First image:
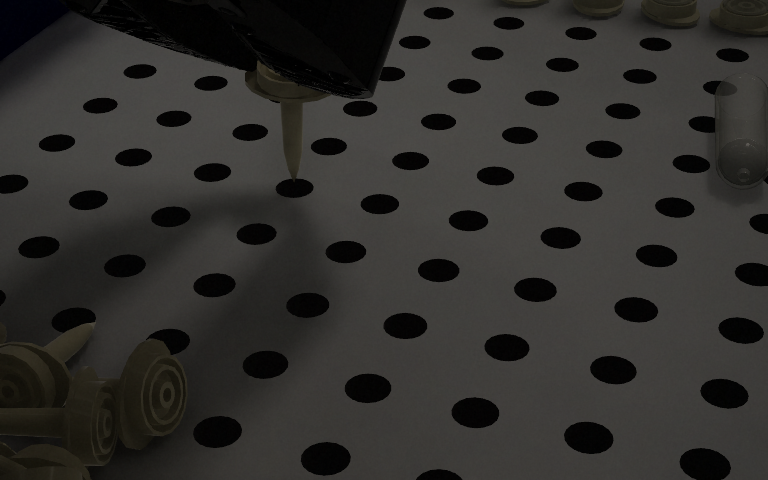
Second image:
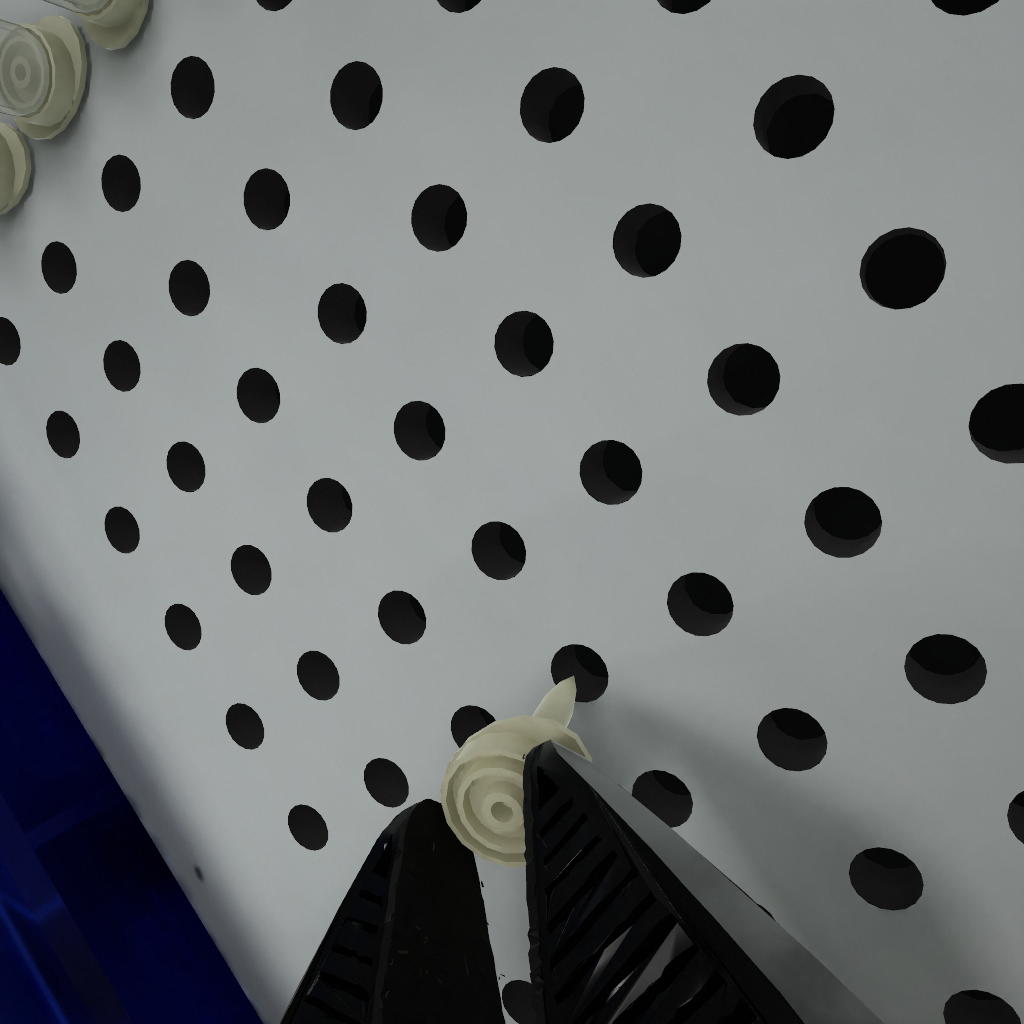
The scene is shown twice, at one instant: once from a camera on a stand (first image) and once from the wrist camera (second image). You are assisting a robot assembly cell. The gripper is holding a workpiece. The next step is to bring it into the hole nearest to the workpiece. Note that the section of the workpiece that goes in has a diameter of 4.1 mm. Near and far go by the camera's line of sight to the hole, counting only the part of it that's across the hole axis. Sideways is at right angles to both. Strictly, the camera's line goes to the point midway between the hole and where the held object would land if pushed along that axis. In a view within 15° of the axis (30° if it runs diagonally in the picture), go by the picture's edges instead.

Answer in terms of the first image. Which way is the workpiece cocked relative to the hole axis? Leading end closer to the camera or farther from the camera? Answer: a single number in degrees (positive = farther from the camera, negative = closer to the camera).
8

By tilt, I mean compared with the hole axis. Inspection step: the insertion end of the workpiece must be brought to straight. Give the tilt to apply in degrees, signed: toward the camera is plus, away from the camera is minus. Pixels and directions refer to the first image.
8°

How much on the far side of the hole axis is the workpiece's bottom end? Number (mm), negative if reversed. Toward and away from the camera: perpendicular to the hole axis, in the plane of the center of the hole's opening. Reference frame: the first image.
0.4

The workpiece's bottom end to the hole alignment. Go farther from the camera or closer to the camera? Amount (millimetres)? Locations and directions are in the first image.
closer, 0.4 mm
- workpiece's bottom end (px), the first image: (294, 182)
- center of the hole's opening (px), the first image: (294, 188)
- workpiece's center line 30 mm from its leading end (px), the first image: (291, 90)
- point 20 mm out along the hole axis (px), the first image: (291, 122)
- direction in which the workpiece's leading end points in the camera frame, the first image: [-0.02, 0.76, 0.65]
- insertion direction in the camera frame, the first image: [0.01, 0.84, 0.54]
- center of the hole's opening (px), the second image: (579, 673)
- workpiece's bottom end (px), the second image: (574, 675)
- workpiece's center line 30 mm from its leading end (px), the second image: (521, 774)
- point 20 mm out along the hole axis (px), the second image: (530, 723)
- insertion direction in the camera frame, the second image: [0.42, -0.20, 0.88]
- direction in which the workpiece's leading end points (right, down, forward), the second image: [0.30, -0.27, 0.92]
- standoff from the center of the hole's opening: 1.4 mm
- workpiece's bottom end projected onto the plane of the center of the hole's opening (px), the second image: (577, 672)
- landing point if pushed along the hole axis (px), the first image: (294, 187)
